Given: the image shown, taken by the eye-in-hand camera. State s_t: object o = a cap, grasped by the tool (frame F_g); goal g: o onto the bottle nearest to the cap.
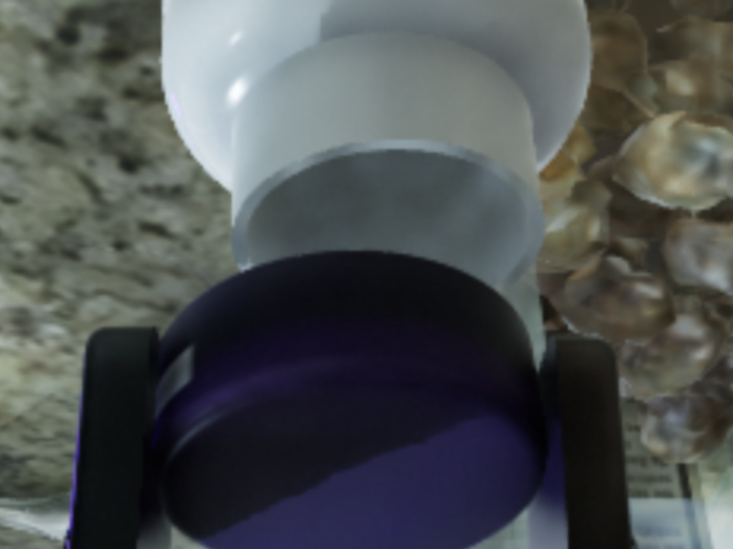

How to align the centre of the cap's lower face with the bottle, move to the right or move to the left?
Right

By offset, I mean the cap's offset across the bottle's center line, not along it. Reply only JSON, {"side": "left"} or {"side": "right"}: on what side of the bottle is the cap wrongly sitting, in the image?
{"side": "left"}

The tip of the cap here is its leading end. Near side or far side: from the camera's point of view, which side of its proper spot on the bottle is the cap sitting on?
Far side

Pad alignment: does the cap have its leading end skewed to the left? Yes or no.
Yes

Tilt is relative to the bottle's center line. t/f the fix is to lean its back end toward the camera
false

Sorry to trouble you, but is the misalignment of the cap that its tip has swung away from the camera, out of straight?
Yes
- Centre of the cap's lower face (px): [345, 369]
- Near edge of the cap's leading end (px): [336, 246]
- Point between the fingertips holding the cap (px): [352, 362]
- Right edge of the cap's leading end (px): [531, 358]
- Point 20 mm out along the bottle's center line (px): [399, 403]
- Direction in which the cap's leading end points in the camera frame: [-0.08, -0.78, 0.62]
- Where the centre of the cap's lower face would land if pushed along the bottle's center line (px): [342, 271]
